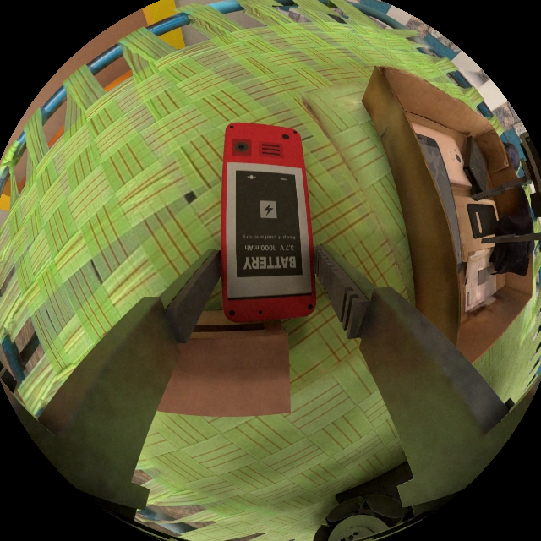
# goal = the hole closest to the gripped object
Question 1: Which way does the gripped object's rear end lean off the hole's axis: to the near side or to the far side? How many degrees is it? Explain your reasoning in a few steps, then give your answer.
If it were straight, the gripped object would be seen about 77° from end-on
It's seen about 80° from end-on
Its rear end leans 80 - 77 = 3° to the far side, so its leading end points to the near side
=> Far side, 3°
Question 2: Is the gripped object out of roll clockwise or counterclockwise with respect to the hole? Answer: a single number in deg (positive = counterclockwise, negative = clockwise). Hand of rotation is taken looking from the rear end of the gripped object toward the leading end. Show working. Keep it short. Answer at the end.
Across its leading end, its midline runs from (229, 321) to (307, 314)
Matched to the hole, that would run from (229, 320) to (309, 315)
So it's rolled about 9° counterclockwise
=> 9
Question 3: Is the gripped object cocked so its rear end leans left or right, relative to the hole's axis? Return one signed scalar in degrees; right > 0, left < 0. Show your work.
Leading end at (270, 318)
50 mm back along its center line: (266, 219)
If it were straight, that would be at (264, 218)
The difference has a component of 2.0 px right
At about 1.96 px/mm, that's 2.0 / 1.96 = 1.0 mm
Its rear end leans asin(1.0 / 50) = 1° that way, so its leading end points left
=> 1
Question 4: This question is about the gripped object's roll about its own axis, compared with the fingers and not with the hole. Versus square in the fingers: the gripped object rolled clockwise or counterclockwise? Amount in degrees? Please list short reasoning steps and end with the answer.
Across its leading end, its midline runs from (229, 321) to (307, 314)
Square in the fingers, that would run from (230, 319) to (310, 316)
So it's rolled about 14° counterclockwise
=> Counterclockwise, 14°
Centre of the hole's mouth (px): (218, 328)
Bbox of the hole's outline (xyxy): [171, 322, 265, 331]
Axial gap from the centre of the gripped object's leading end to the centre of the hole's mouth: 3.6 mm
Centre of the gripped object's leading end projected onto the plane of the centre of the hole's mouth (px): (270, 325)
